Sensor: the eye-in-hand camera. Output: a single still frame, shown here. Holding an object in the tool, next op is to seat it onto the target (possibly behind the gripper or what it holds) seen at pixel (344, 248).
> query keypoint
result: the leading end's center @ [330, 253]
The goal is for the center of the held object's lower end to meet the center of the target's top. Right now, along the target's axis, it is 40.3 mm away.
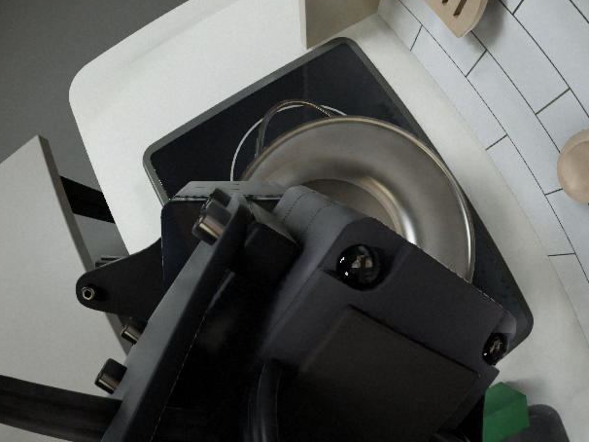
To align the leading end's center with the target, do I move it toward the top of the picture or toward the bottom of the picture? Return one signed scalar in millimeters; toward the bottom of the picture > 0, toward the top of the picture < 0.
-3.7
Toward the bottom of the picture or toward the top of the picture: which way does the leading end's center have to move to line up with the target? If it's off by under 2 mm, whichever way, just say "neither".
up
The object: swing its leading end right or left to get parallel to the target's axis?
right
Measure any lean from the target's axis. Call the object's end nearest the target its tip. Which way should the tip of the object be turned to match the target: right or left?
Right
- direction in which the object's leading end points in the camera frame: [-0.08, 0.29, 0.95]
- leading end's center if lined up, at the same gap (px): [351, 245]
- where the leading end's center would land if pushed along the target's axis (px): [326, 254]
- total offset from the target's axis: 12.6 mm
